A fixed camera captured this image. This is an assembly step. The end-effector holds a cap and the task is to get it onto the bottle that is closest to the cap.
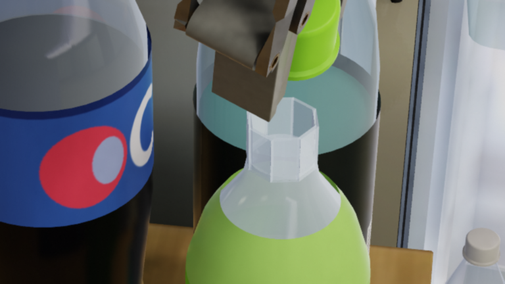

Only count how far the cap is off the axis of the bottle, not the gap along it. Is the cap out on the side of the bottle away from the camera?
No

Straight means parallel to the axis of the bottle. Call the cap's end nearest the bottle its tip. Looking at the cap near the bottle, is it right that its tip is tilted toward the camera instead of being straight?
No

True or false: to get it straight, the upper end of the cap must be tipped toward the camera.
False

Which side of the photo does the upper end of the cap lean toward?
The right.

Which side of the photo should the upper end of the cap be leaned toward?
The left.

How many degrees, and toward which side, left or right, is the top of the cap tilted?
3 degrees, right

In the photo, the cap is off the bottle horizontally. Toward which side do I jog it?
The left side

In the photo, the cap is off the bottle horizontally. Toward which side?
The right side

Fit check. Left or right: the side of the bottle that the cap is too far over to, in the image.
Right
